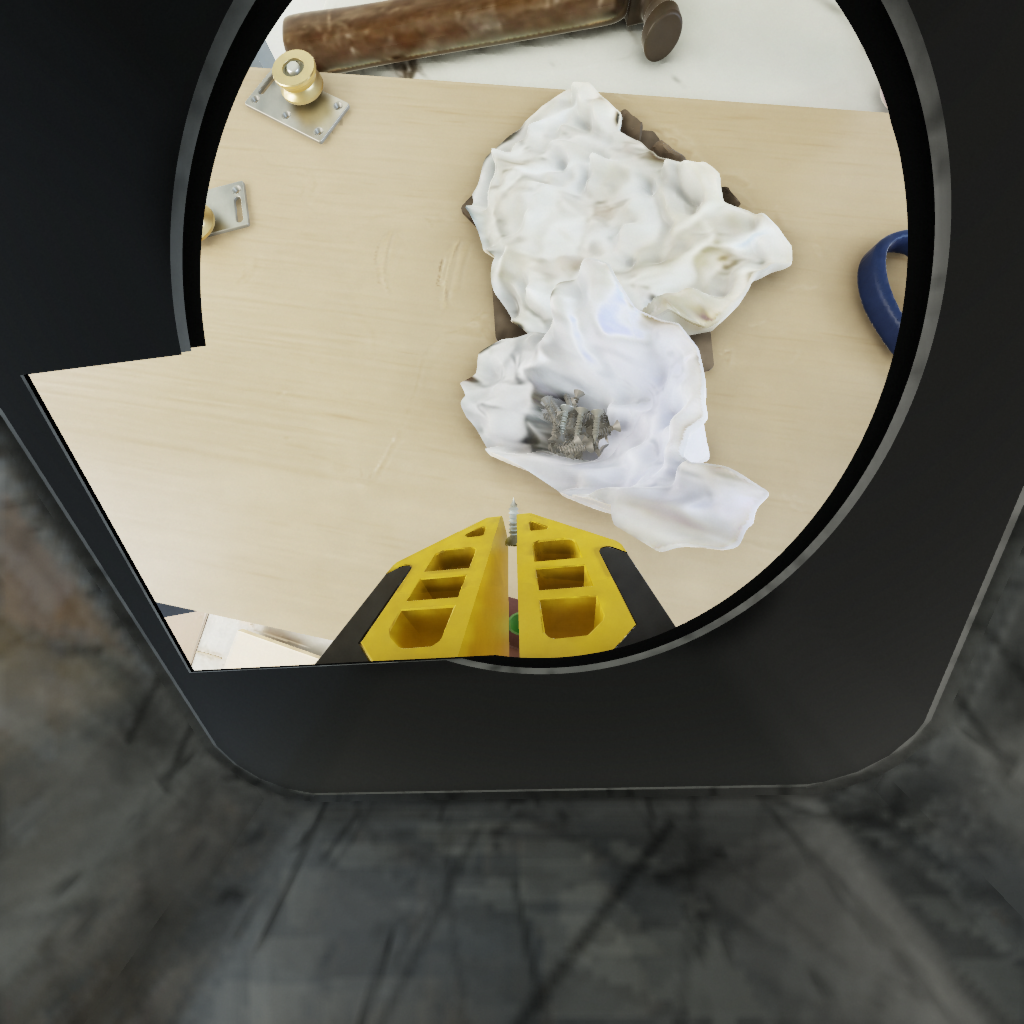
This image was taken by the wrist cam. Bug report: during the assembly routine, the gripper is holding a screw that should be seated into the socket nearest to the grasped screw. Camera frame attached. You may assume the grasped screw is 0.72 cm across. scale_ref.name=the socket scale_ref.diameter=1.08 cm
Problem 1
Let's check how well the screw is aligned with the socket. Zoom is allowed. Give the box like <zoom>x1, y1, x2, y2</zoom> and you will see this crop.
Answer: <zoom>420, 480, 630, 690</zoom>
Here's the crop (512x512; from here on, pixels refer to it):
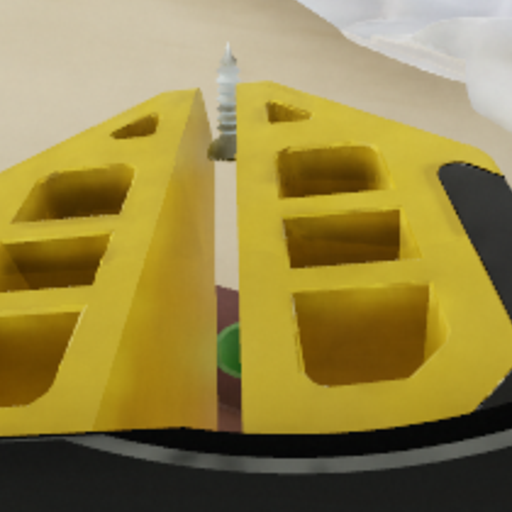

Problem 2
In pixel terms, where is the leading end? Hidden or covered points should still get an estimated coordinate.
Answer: (229, 158)

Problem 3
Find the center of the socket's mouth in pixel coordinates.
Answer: (255, 348)

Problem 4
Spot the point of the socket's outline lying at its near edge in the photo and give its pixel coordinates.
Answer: (256, 375)

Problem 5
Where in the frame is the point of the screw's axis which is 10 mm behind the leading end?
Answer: (228, 88)

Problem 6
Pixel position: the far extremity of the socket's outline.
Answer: (253, 323)

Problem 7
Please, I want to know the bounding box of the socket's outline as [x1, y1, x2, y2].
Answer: [218, 323, 291, 375]

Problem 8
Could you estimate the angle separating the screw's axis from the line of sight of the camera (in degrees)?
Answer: 73

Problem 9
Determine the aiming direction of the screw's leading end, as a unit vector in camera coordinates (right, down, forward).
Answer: [0.01, 0.98, 0.19]

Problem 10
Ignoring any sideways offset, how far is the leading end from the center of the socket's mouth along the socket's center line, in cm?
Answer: 2.89 cm

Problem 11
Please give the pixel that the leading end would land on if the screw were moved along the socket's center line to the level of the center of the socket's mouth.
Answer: (237, 324)

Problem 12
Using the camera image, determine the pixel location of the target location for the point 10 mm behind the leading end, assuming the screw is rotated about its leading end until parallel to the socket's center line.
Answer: (225, 93)

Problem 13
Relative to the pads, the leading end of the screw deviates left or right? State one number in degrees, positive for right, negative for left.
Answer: -7

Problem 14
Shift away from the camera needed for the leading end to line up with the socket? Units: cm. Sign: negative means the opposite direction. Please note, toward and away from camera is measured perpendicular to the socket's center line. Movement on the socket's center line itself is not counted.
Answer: -0.54

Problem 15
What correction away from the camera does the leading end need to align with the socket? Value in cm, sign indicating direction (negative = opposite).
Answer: -0.54

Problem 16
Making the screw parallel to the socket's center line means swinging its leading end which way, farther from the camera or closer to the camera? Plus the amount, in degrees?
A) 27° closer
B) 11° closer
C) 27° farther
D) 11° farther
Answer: D
